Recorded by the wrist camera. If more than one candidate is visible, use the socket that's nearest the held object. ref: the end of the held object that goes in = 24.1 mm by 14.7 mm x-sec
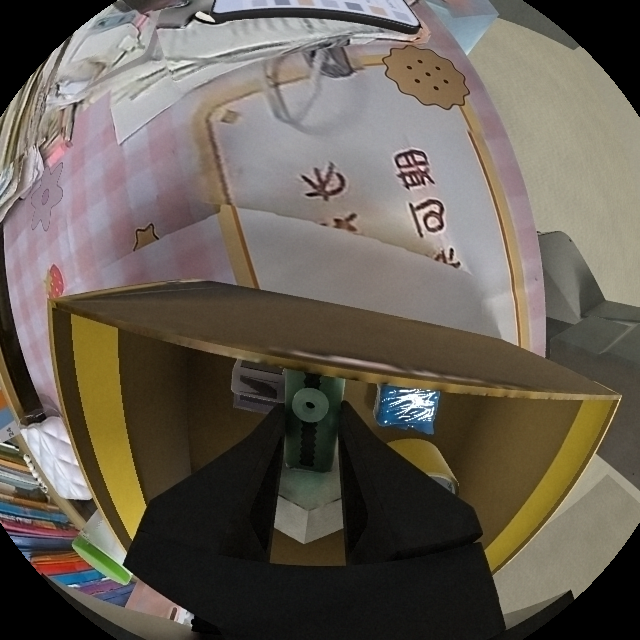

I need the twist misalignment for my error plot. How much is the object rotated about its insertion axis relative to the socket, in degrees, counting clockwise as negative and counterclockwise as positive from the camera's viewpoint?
-11°

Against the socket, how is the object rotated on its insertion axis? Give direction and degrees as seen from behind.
Clockwise 11°

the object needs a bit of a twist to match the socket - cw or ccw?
ccw

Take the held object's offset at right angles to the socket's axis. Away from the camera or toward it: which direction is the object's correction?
Away from the camera.

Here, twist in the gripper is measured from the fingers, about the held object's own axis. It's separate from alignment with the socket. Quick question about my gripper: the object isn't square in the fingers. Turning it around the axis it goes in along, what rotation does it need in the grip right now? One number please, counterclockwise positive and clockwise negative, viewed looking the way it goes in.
11°

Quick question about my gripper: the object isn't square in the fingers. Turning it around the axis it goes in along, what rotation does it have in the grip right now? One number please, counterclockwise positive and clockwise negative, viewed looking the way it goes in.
-11°
